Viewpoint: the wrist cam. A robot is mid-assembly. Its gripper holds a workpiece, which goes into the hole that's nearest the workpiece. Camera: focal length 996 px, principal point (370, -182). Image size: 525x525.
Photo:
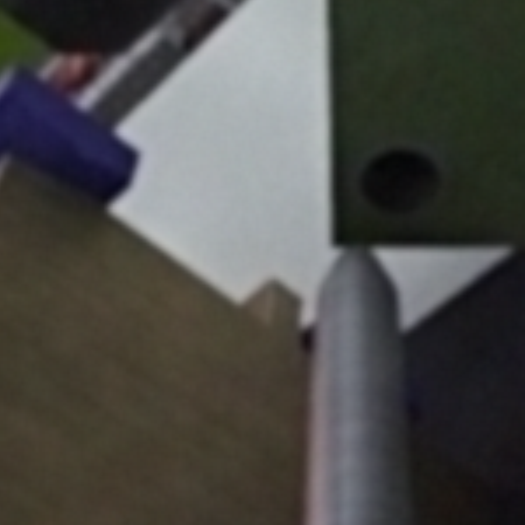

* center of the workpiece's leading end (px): (357, 266)
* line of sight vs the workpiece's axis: 36°
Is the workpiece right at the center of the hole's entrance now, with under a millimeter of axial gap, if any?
no
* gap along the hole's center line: 20 mm
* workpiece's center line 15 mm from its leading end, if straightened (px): (355, 400)
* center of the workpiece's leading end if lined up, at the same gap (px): (407, 317)
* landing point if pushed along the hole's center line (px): (358, 135)
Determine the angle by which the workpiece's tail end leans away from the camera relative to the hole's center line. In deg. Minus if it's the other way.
-9
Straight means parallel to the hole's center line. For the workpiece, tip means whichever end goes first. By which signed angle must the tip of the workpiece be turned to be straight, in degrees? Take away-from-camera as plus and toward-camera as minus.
-9°
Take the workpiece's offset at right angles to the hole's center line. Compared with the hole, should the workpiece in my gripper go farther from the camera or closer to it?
It should go farther from the camera.
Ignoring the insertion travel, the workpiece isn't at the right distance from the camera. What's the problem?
It's too close to the camera.
